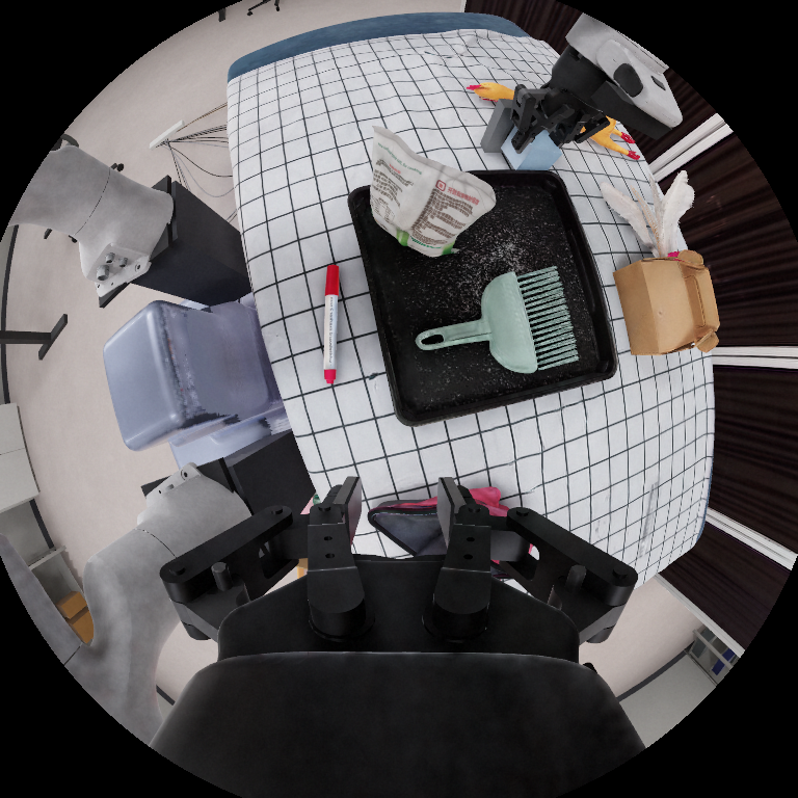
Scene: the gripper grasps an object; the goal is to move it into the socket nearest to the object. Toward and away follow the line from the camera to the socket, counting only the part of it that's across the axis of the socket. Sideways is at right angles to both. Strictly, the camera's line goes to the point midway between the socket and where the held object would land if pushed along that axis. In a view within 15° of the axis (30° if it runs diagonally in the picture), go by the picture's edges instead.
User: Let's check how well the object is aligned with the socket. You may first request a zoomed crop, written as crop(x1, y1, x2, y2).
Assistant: crop(470, 80, 580, 190)
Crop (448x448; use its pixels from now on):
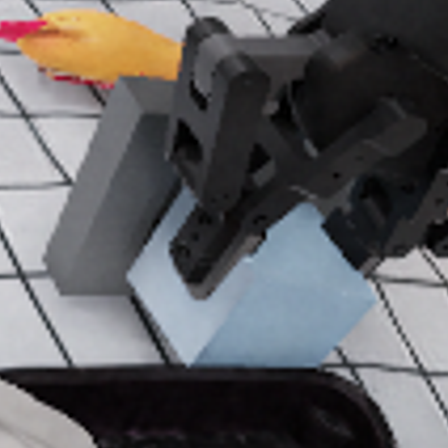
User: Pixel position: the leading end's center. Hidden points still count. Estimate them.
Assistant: (219, 238)
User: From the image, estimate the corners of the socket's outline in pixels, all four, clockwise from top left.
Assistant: (192, 146), (330, 163), (269, 255), (141, 246)
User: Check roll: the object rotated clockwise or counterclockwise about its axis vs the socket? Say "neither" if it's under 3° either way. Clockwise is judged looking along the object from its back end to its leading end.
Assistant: clockwise
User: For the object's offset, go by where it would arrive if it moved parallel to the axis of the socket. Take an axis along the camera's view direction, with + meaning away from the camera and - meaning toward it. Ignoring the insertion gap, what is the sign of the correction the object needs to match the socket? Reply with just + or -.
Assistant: -
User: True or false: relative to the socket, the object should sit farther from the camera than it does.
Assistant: False
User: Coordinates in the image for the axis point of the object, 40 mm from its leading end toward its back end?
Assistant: (271, 319)
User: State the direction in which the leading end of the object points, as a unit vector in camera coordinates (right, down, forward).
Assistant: [-0.25, -0.97, -0.03]
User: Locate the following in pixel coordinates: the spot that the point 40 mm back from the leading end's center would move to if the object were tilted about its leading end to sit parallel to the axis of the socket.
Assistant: (267, 324)
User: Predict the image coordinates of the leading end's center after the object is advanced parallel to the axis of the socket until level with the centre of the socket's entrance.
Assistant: (214, 229)
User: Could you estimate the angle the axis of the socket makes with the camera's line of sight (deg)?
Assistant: 52.9°
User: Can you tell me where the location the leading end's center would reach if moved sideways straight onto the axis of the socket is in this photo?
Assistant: (239, 213)
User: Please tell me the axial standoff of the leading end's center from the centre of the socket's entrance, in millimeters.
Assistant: 4.6 mm
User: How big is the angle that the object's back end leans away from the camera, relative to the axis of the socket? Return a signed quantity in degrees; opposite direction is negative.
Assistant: -2.1
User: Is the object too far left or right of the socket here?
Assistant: left
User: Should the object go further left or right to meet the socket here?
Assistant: right
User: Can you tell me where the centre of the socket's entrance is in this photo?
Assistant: (234, 203)
